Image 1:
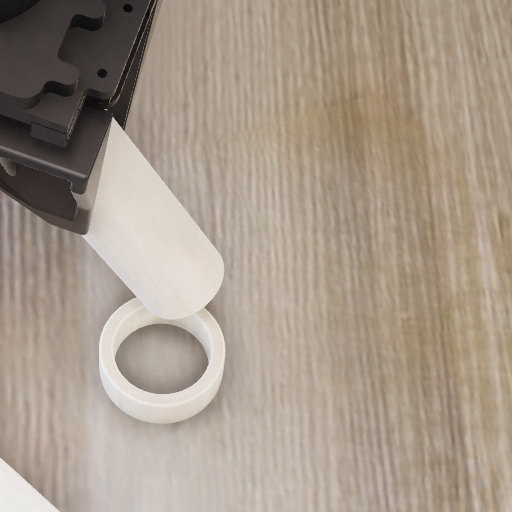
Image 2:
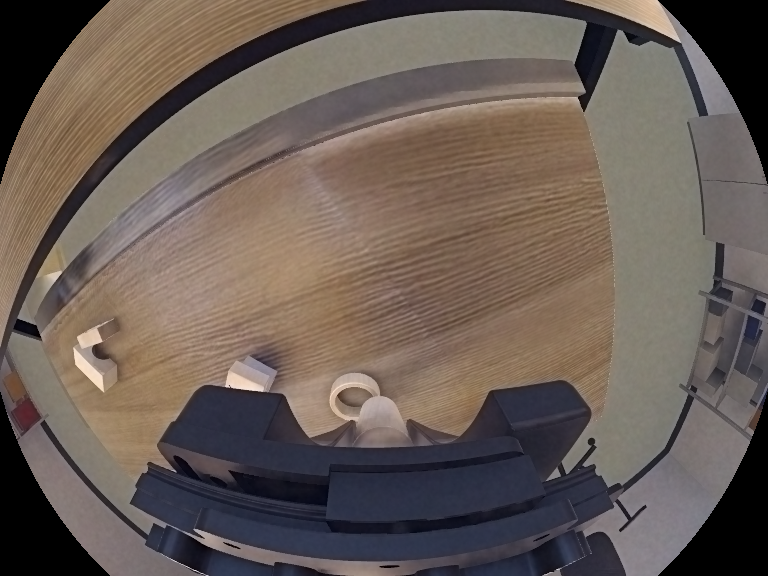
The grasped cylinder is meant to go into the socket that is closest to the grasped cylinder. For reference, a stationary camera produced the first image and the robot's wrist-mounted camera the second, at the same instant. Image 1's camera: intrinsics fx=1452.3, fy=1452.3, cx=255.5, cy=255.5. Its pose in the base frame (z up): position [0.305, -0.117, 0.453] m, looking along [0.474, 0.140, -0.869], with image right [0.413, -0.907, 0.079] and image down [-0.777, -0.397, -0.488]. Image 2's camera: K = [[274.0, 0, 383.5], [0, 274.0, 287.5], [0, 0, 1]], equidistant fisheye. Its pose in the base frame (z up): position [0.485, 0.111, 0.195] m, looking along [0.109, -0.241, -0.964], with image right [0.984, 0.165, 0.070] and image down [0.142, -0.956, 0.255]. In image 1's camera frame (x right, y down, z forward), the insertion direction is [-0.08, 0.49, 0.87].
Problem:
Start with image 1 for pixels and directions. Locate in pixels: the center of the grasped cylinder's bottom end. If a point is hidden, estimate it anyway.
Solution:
(183, 280)
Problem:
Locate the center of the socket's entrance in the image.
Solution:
(162, 347)
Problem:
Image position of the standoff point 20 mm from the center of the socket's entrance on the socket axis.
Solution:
(163, 320)
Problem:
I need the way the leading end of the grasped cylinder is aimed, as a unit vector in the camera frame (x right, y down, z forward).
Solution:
[0.40, 0.53, 0.75]
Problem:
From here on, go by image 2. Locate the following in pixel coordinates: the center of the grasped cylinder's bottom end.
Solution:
(379, 414)
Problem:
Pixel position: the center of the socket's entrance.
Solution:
(354, 403)
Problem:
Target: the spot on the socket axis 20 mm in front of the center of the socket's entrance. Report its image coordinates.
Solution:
(354, 419)
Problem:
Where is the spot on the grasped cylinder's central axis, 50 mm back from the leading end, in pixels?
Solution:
(380, 432)
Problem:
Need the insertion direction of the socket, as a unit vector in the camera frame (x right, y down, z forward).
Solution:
[-0.07, -0.26, 0.96]
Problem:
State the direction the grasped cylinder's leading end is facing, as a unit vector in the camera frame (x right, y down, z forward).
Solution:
[-0.03, 0.24, 0.97]
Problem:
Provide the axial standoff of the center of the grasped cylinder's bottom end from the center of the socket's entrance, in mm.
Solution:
13.8 mm
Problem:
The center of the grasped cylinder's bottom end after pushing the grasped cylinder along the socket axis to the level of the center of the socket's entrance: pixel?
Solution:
(378, 403)
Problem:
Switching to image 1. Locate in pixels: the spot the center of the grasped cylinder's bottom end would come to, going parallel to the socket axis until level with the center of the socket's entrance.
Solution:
(181, 299)
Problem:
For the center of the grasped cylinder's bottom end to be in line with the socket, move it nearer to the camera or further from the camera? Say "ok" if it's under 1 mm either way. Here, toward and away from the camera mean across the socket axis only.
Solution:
Nearer
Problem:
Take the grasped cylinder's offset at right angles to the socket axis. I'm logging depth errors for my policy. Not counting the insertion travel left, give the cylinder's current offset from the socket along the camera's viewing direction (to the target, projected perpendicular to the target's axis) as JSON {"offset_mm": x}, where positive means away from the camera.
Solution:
{"offset_mm": 18.5}
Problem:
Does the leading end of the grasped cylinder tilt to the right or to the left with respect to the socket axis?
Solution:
Right
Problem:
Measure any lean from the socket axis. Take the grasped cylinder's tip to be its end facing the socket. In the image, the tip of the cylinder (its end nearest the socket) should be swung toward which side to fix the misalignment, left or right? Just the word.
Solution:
left
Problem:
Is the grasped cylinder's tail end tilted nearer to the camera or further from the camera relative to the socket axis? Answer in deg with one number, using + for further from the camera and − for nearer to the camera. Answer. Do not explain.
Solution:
5
